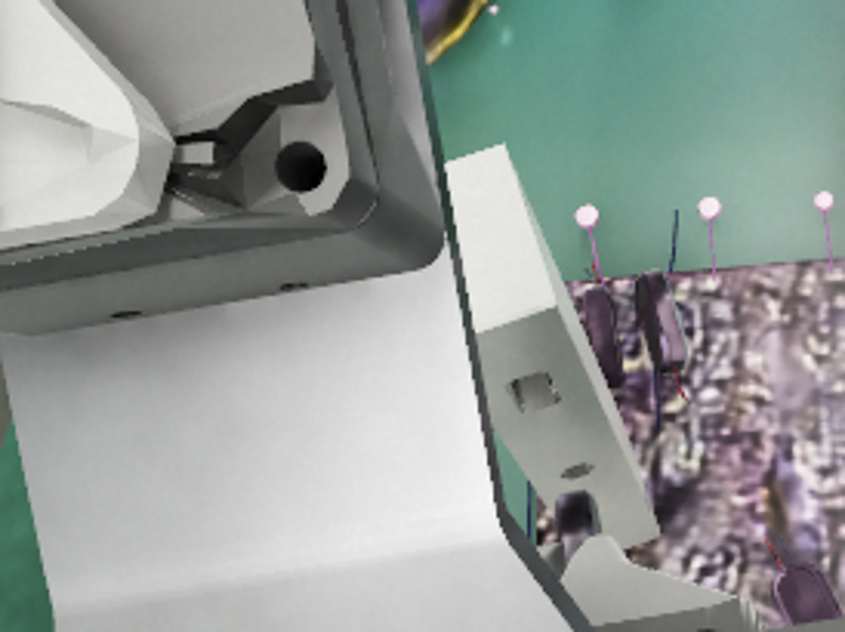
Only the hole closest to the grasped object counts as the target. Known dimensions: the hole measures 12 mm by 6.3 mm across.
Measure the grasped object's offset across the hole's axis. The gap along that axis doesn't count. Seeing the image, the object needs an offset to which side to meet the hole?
The left
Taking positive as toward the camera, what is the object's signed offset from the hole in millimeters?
-8.2 mm
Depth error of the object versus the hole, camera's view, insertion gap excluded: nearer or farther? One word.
farther
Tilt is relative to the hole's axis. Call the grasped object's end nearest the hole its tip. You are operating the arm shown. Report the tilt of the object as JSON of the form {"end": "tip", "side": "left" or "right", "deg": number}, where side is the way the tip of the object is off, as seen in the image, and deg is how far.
{"end": "tip", "side": "right", "deg": 10}
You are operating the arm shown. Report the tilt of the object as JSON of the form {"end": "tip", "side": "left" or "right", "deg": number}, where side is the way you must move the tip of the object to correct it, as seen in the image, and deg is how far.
{"end": "tip", "side": "left", "deg": 10}
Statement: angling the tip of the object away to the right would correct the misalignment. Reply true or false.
false
